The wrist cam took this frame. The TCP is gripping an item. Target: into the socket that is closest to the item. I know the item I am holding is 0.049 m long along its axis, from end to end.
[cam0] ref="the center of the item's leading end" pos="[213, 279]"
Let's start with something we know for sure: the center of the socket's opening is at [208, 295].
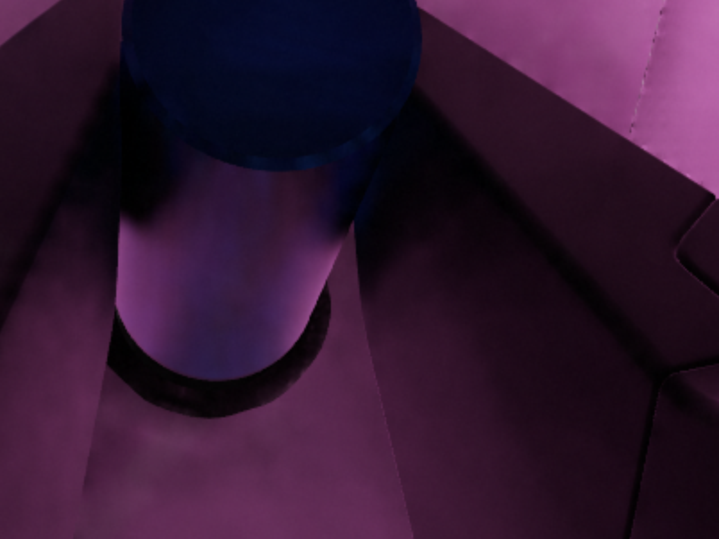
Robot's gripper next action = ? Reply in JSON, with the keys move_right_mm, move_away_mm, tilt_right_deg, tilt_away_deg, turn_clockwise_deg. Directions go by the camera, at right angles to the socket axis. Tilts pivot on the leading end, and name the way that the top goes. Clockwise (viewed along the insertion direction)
{"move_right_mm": -0.2, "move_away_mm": 4.6, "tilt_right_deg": 0, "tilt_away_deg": 0, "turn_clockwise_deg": 0}
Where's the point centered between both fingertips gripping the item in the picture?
[225, 75]
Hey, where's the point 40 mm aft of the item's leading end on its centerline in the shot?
[257, 89]
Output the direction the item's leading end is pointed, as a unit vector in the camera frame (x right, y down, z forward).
[-0.03, 0.47, 0.88]
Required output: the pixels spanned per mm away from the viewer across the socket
10.8
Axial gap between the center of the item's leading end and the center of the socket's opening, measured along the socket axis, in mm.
21 mm
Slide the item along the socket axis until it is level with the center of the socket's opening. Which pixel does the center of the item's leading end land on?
[199, 345]
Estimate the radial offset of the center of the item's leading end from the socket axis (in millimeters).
5 mm
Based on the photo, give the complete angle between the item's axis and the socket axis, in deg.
1°
